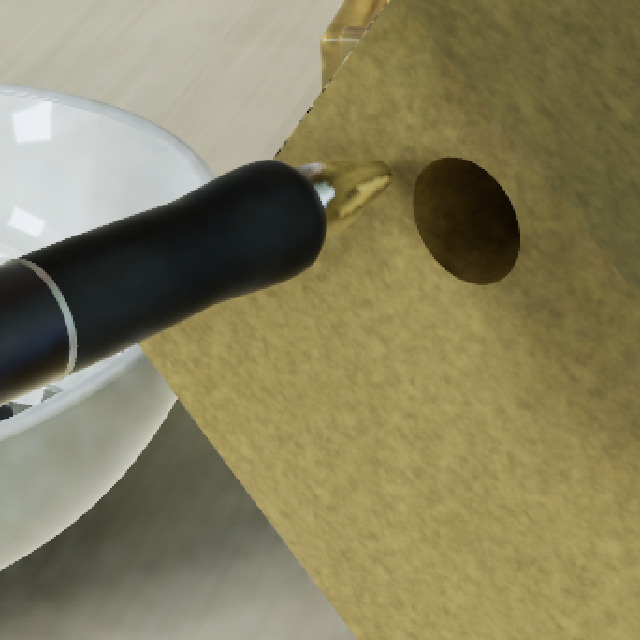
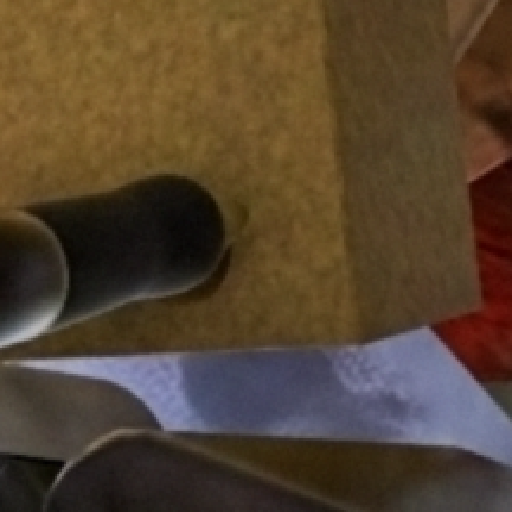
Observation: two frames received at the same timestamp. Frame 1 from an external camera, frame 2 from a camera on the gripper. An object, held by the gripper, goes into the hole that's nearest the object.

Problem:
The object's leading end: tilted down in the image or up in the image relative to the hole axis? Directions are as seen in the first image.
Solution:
Down

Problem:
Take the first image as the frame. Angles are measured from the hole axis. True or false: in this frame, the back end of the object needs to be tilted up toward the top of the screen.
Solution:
False

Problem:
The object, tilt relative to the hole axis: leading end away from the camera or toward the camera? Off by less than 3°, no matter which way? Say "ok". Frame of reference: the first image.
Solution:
ok

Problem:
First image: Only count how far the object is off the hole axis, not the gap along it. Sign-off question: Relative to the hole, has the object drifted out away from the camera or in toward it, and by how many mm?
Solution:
Out away from the camera, 5.0 mm

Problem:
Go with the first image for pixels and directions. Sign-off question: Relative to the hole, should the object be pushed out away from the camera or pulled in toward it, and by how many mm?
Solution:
In toward the camera, 5.0 mm

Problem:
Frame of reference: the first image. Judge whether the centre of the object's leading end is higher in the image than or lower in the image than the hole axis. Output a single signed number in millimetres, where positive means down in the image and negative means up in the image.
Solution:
-8.5

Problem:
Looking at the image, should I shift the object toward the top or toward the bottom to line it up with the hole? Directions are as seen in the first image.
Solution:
Shift it toward the bottom of the image.

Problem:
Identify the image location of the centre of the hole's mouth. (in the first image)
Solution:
(465, 221)

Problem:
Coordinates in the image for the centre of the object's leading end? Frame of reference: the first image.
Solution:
(383, 173)

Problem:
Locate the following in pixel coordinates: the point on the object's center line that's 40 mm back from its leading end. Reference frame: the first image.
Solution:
(89, 297)

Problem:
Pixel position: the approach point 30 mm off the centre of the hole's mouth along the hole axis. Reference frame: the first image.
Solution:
(261, 341)

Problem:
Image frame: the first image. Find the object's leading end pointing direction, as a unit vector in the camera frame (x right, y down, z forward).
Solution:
[0.73, -0.36, 0.58]

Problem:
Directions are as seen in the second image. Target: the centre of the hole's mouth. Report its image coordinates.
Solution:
(177, 245)

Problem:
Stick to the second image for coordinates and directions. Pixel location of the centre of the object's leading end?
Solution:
(237, 214)

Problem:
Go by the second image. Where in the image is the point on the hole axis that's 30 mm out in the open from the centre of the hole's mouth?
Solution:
(23, 268)

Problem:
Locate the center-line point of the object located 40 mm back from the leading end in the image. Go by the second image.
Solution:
(49, 264)

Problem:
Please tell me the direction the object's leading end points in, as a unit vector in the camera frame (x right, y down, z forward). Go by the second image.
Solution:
[0.47, -0.01, 0.88]

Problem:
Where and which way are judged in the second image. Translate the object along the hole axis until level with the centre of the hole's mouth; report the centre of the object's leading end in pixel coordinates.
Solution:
(246, 213)

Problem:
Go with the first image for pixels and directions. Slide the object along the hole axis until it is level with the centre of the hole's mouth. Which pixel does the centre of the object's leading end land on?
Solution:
(396, 166)
